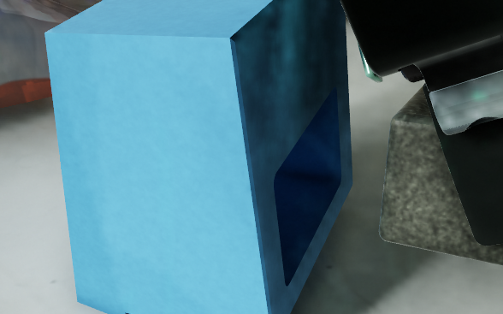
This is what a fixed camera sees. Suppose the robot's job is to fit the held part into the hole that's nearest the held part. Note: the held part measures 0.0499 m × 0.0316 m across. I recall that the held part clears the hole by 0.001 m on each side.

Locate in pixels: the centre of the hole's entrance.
(312, 180)

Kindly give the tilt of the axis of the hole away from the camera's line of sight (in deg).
73°

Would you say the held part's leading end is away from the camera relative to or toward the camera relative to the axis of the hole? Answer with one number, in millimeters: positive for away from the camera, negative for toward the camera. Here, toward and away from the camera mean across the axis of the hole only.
5.7

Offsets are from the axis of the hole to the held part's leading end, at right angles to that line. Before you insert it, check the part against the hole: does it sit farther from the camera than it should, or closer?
Farther

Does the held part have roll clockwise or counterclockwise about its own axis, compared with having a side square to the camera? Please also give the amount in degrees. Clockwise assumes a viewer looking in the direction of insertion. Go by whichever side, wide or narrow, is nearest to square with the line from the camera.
counterclockwise, 17°

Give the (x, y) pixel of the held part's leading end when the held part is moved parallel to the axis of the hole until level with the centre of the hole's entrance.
(322, 144)

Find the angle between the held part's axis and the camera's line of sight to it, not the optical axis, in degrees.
81°

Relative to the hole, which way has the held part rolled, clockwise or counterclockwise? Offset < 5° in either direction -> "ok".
clockwise

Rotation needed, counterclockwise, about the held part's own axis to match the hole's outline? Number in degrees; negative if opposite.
14

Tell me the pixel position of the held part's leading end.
(403, 151)

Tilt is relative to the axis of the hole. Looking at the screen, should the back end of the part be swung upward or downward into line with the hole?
upward

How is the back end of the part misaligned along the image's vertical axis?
Tilted down

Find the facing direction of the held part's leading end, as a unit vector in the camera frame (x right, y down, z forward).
[-0.91, -0.16, 0.39]

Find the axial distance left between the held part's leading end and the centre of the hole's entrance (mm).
22.2 mm
